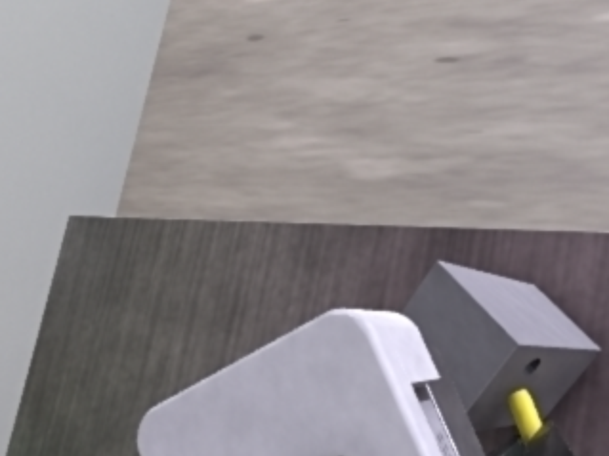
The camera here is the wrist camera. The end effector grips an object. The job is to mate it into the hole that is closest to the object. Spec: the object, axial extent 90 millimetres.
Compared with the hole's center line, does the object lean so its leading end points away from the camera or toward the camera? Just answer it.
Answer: Toward
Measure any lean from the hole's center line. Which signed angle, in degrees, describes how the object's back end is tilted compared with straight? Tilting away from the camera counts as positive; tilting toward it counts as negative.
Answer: +9.1°
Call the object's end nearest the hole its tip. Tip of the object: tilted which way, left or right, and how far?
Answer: 21.6° to the right
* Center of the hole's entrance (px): (531, 367)
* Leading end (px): (517, 393)
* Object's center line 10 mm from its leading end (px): (527, 418)
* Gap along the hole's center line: 4 mm
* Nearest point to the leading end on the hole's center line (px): (537, 374)
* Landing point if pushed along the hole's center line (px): (510, 386)
